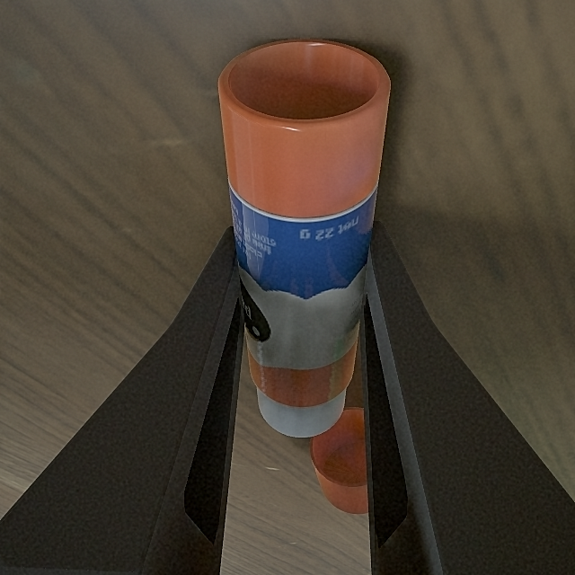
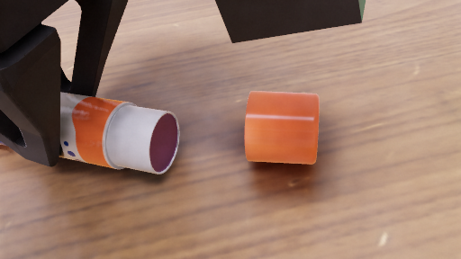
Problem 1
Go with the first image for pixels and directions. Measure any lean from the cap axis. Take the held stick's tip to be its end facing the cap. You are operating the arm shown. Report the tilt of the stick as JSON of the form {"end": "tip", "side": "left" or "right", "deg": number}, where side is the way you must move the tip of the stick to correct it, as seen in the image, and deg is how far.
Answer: {"end": "tip", "side": "right", "deg": 8}

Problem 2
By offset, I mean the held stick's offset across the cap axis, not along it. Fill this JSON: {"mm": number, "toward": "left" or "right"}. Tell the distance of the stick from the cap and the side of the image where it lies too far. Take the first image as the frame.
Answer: {"mm": 11.6, "toward": "left"}

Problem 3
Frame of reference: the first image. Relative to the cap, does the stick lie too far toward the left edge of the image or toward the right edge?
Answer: It lies too far toward the left edge.

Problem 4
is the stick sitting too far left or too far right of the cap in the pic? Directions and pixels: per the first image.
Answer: too far left

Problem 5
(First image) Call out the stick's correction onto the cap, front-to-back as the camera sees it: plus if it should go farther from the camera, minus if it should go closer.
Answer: -1.9 mm

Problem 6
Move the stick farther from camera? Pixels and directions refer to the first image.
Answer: No
